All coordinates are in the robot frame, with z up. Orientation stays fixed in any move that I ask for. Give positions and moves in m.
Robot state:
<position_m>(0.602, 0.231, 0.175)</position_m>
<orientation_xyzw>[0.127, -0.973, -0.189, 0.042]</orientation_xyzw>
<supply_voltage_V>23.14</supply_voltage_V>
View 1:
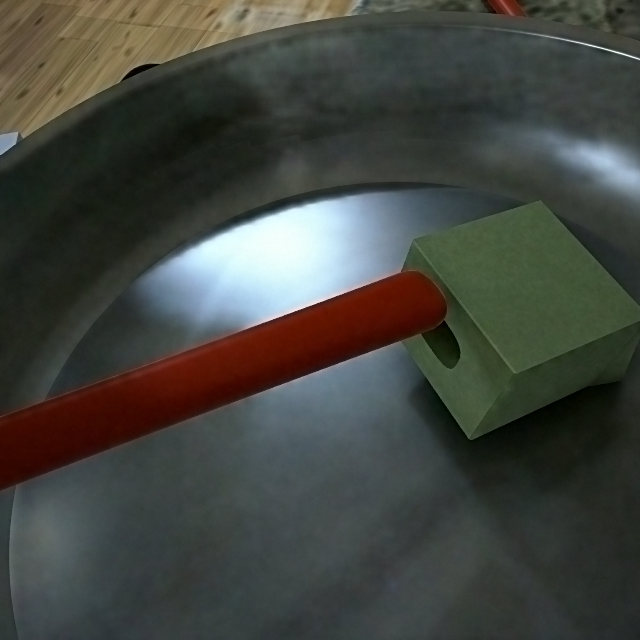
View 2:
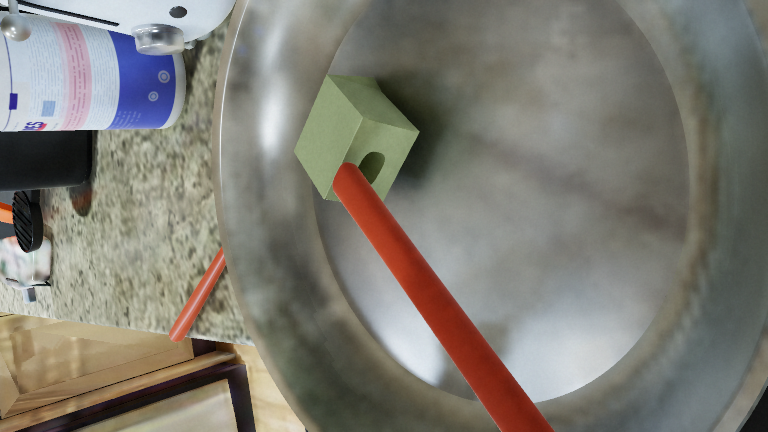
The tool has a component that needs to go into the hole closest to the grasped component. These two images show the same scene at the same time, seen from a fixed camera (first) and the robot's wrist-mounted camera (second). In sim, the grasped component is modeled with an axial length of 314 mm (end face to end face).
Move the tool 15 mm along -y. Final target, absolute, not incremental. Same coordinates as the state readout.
(0.602, 0.216, 0.175)
